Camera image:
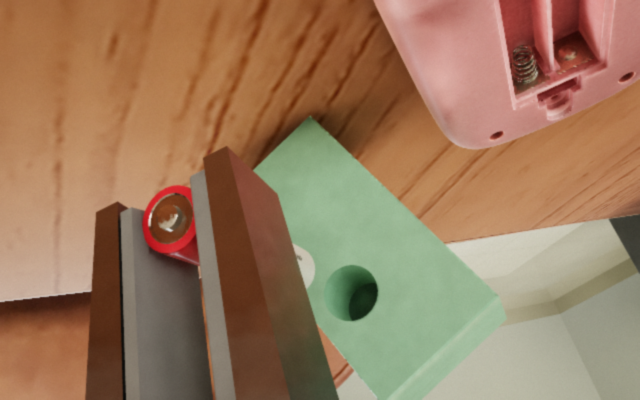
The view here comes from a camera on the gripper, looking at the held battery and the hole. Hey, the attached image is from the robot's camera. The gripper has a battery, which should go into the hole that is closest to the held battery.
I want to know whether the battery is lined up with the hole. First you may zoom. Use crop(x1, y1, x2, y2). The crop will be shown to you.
crop(250, 170, 410, 330)
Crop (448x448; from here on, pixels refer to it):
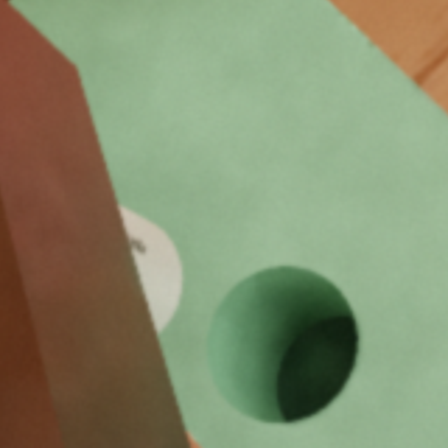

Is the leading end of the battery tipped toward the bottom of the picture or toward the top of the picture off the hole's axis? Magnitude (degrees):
Up, 3 deg

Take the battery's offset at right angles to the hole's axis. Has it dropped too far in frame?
Yes

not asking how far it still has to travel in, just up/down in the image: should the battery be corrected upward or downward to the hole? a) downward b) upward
b

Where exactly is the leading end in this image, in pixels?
(121, 284)

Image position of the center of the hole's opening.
(281, 343)

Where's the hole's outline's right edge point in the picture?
(358, 337)

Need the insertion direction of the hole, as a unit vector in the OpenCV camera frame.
[0.34, 0.34, 0.88]

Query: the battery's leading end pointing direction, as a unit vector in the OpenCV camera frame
[0.37, 0.29, 0.89]

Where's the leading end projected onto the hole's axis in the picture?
(148, 255)

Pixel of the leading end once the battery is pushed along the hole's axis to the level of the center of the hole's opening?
(259, 366)
